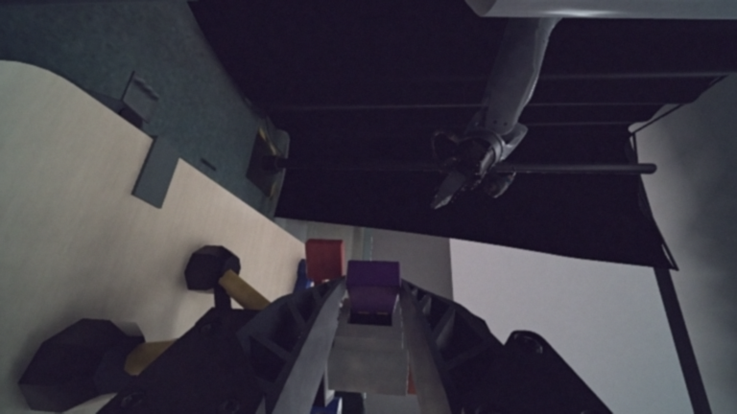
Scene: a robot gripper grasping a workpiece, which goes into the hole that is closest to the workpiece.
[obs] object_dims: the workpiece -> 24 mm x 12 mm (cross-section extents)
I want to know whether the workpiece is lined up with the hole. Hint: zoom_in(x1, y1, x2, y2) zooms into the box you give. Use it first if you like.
zoom_in(290, 210, 470, 390)
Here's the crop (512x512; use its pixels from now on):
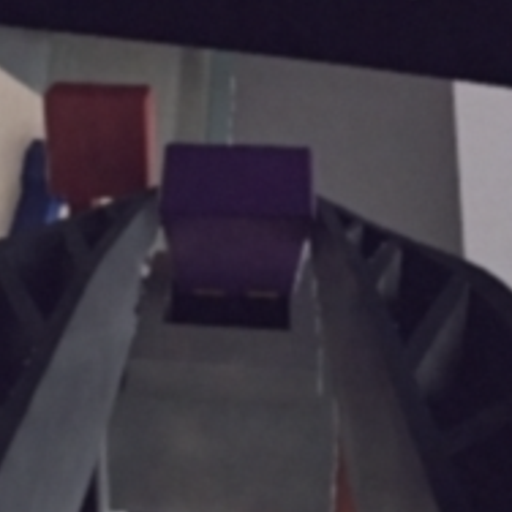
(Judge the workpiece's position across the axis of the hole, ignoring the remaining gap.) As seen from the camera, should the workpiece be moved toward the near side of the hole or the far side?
near
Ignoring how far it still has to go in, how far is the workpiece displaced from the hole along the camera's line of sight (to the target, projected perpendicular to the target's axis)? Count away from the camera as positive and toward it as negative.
+5.5 mm
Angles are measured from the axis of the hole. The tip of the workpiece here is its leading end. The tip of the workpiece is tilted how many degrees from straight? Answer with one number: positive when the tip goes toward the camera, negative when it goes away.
-37.4°
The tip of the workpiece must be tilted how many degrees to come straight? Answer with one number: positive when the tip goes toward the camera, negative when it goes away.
+37.4°
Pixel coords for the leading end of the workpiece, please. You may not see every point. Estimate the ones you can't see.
(237, 266)
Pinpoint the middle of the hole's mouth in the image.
(228, 303)
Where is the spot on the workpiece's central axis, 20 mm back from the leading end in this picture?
(237, 236)
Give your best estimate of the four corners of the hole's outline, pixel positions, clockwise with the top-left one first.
(171, 278), (290, 284), (291, 331), (161, 323)
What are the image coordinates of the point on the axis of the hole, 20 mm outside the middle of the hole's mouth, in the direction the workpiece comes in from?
(228, 218)
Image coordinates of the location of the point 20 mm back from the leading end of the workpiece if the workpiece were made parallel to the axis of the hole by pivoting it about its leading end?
(238, 182)
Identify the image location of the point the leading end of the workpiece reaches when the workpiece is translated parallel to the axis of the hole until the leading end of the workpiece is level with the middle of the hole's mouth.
(236, 285)
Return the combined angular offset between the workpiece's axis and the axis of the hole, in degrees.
37.4
